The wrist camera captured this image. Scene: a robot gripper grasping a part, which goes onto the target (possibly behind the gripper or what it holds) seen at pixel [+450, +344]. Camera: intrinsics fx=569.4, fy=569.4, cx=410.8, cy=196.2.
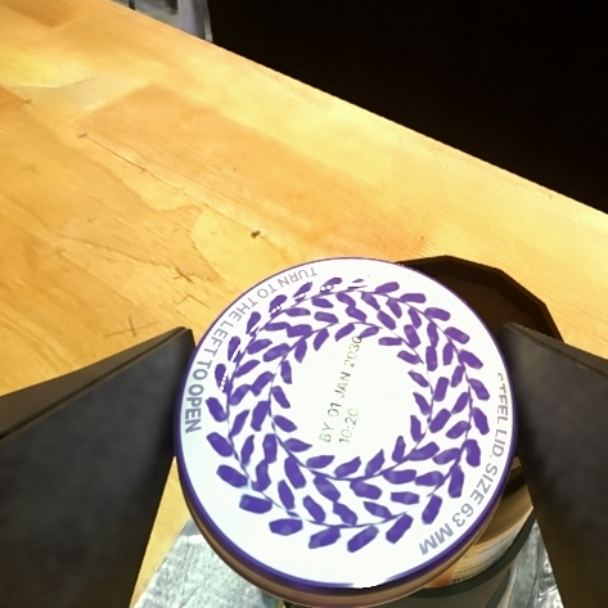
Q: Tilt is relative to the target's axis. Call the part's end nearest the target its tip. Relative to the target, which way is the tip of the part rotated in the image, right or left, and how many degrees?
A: Left, 2 degrees

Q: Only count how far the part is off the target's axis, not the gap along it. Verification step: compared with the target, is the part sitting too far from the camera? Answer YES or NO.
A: NO

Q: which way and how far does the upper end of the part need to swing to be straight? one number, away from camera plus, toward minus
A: +4°

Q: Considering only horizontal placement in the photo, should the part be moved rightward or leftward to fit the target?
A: It should be moved rightward.
